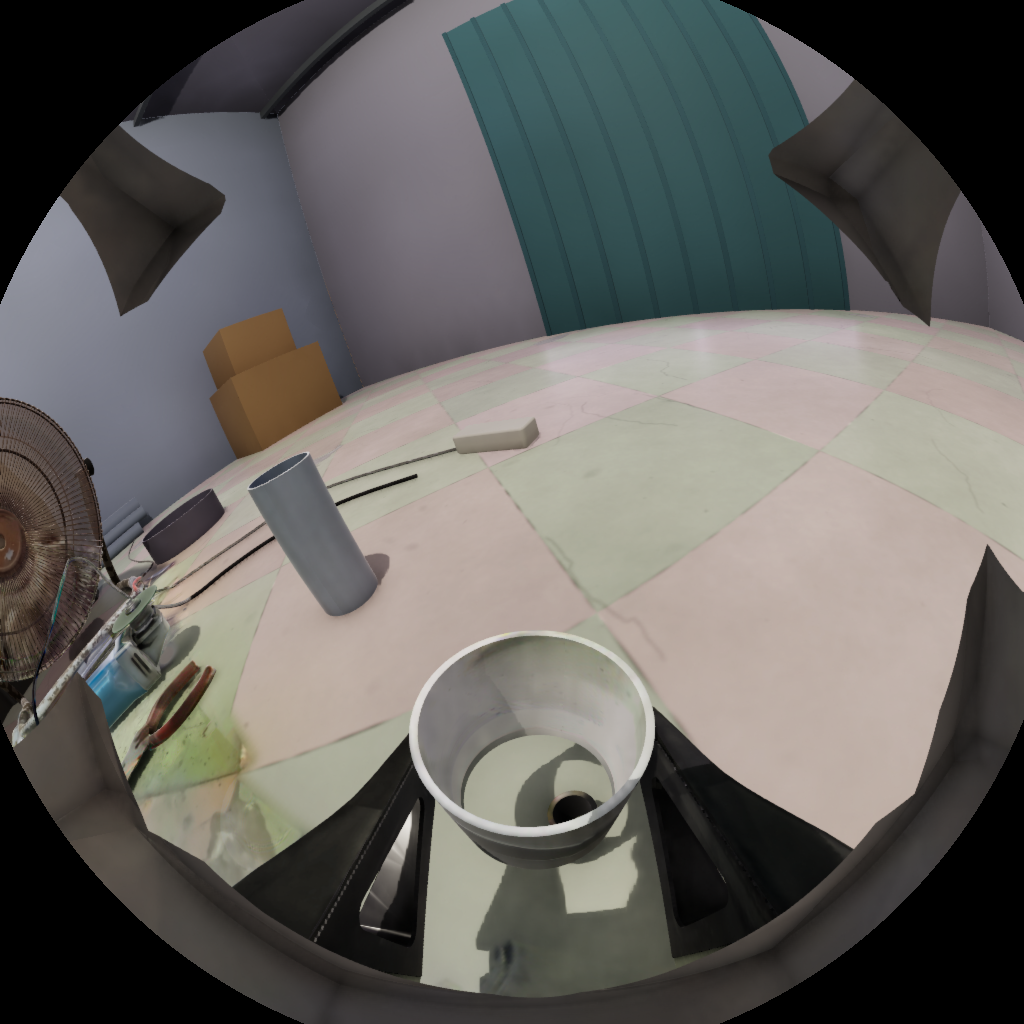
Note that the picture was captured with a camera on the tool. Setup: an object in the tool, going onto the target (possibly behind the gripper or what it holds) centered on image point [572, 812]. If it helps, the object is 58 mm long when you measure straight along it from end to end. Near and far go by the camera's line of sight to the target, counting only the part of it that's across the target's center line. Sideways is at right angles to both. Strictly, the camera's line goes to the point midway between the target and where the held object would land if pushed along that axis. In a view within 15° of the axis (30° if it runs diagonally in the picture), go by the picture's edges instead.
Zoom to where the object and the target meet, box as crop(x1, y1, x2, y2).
crop(400, 640, 660, 900)
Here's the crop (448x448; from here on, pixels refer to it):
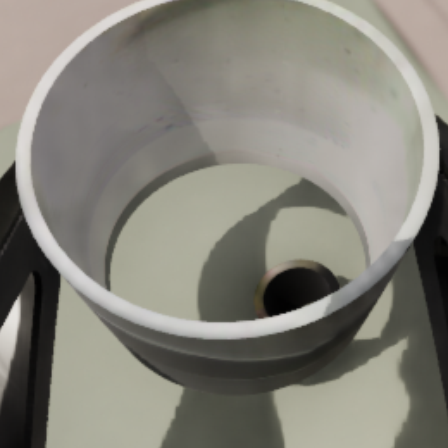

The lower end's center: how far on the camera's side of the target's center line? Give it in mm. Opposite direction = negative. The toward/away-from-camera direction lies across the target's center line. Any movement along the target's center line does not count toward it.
-8

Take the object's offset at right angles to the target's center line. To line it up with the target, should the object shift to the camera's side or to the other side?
the camera's side

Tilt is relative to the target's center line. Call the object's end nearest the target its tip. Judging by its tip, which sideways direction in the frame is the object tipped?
Left

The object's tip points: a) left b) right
a

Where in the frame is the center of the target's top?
(296, 296)

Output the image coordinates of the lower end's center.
(237, 269)

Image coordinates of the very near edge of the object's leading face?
(319, 371)

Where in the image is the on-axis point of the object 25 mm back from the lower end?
(233, 226)

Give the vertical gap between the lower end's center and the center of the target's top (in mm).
13

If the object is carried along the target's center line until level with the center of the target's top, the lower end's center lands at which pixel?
(251, 284)

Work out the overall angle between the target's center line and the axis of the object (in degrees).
11.5
